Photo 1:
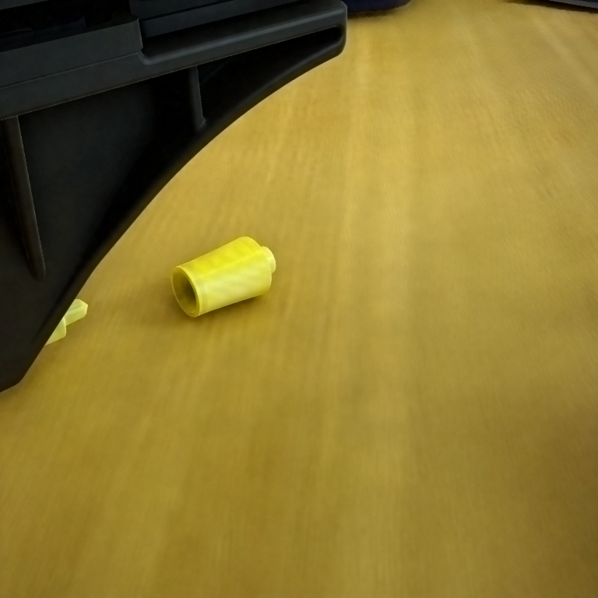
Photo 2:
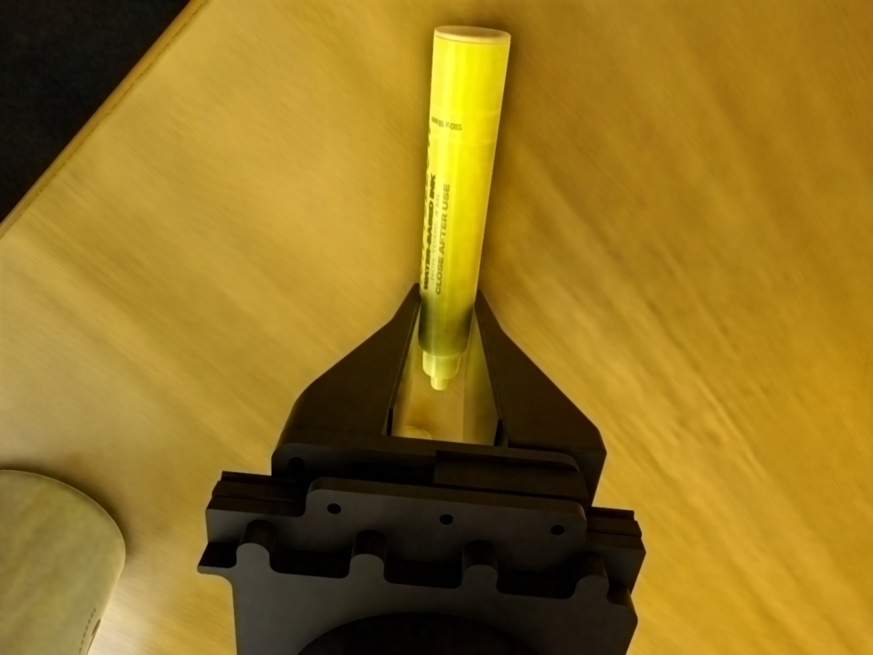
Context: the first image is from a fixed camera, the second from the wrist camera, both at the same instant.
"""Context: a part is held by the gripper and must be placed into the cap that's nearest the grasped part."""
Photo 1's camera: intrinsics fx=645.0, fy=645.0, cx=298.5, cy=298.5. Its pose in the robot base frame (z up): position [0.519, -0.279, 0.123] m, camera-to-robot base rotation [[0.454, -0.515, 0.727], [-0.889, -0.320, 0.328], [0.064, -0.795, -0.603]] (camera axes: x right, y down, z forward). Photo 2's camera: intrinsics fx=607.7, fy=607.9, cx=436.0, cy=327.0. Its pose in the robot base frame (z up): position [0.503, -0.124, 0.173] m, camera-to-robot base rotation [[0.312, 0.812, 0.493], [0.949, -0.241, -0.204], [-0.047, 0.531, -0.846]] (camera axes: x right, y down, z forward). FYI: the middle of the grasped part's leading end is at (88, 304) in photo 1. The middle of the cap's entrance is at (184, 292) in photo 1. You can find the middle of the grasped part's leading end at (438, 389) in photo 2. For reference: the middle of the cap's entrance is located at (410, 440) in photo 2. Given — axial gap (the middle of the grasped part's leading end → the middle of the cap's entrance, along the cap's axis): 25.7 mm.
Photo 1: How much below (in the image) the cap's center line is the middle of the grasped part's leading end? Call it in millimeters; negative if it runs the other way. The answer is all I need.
-6.6

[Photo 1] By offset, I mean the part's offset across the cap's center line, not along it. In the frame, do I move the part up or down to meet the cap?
down

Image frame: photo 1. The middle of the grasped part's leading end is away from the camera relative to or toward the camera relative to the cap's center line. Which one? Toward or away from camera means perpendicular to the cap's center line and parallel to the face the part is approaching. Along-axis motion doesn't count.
Away

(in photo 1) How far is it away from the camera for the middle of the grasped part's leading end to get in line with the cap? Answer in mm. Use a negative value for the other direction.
-4.7

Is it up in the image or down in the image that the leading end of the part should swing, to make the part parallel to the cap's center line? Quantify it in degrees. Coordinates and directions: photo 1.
Up, 0.1°

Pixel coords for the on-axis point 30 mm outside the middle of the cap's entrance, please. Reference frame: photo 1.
(87, 331)

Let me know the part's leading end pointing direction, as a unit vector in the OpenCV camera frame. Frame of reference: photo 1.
[0.76, -0.35, 0.56]

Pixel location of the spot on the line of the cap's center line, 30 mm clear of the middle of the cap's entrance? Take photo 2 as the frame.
(416, 373)

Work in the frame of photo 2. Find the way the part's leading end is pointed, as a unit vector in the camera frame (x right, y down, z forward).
[-0.07, 0.84, 0.54]

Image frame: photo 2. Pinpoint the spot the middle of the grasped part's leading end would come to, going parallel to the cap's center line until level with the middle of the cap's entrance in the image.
(432, 446)

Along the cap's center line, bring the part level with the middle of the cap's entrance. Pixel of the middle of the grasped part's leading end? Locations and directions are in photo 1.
(170, 274)
